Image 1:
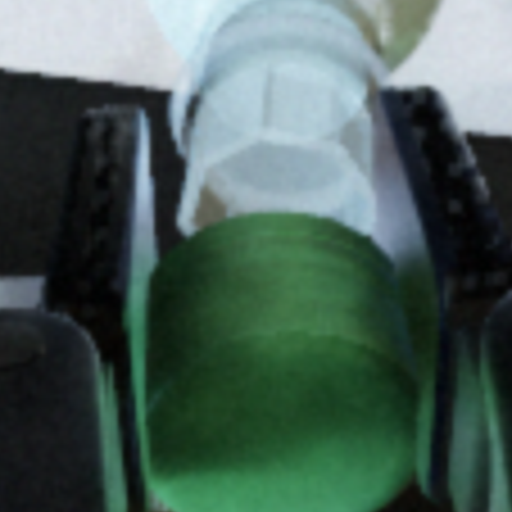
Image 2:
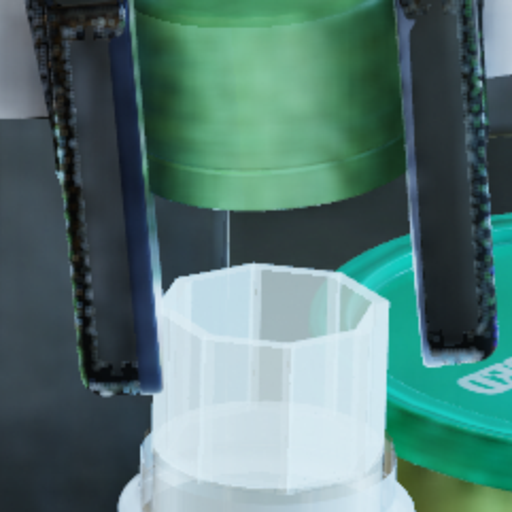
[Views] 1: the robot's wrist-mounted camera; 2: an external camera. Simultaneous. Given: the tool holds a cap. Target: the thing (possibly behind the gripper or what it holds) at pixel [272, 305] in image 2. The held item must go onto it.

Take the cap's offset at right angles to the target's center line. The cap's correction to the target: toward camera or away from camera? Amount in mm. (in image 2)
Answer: Toward camera, 4 mm.

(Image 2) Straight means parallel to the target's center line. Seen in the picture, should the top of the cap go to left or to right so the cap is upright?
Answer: right
